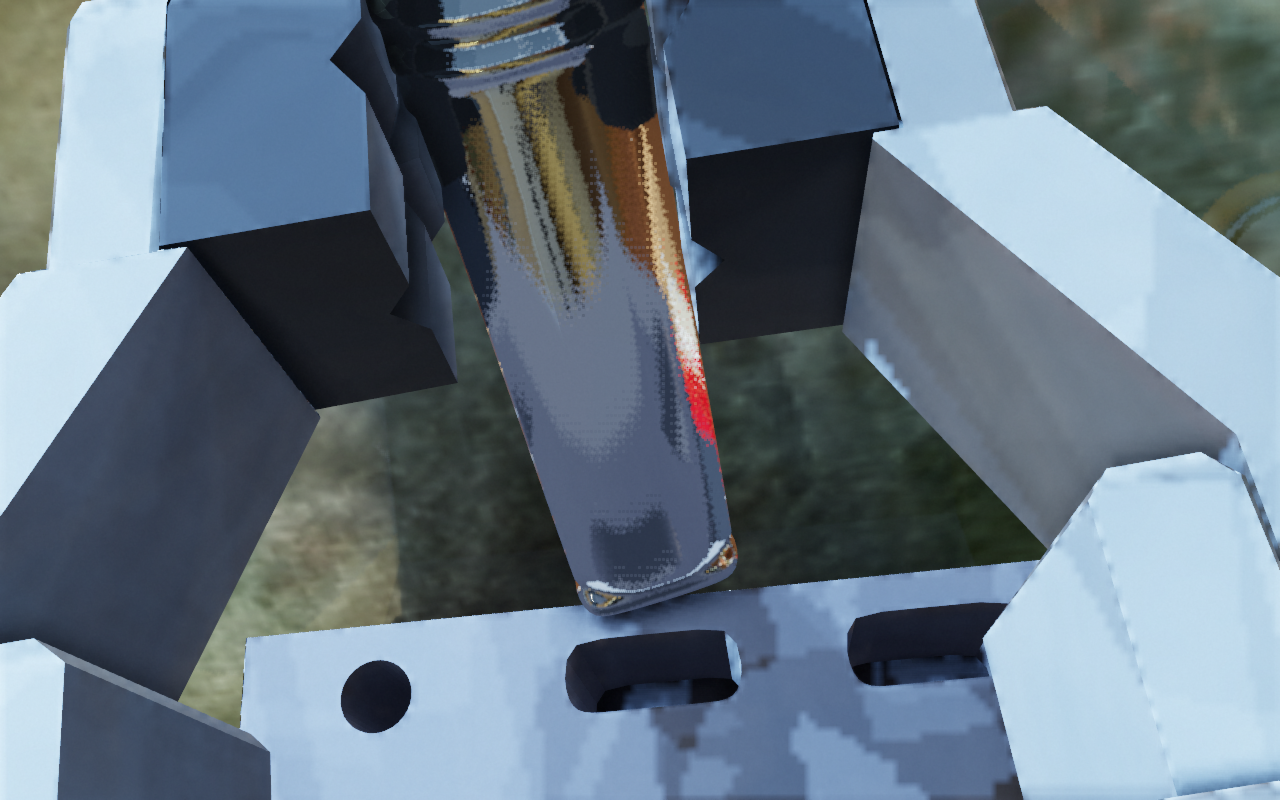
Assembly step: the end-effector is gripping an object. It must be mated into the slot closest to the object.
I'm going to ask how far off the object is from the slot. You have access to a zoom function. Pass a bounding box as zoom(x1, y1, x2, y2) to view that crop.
zoom(380, 250, 920, 790)
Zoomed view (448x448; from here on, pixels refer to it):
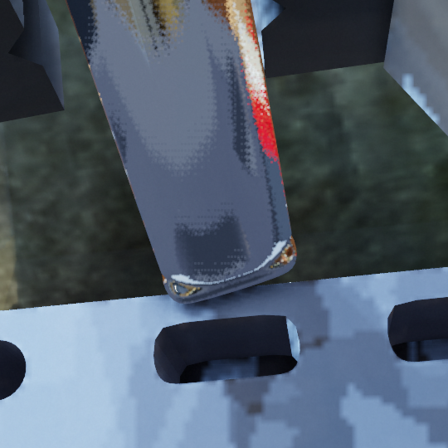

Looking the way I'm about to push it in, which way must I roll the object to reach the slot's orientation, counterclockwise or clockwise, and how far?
Clockwise, 12°.

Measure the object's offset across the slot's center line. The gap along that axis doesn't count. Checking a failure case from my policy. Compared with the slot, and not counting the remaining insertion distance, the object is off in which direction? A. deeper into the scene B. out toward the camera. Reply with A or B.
A

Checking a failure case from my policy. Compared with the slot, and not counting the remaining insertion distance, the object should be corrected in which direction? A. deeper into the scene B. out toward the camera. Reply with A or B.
B

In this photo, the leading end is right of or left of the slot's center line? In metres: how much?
0.0049 m right

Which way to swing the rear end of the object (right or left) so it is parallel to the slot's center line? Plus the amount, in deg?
1° left

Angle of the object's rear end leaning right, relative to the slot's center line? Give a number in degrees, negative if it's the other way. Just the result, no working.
+1

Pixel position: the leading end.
[231, 270]

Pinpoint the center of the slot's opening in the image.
[226, 348]

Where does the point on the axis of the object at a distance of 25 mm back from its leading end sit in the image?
[217, 214]

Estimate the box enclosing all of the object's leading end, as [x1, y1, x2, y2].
[174, 238, 290, 304]

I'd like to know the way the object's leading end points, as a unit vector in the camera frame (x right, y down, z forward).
[0.09, 0.43, 0.90]

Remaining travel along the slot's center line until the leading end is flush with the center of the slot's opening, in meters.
Hard to tell when looking along the axis: probably 0.0000 to 0.0160 m. A side view would help.

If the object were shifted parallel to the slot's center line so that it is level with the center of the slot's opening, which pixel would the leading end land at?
[232, 273]

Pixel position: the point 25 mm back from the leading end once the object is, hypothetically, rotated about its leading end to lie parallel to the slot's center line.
[214, 214]
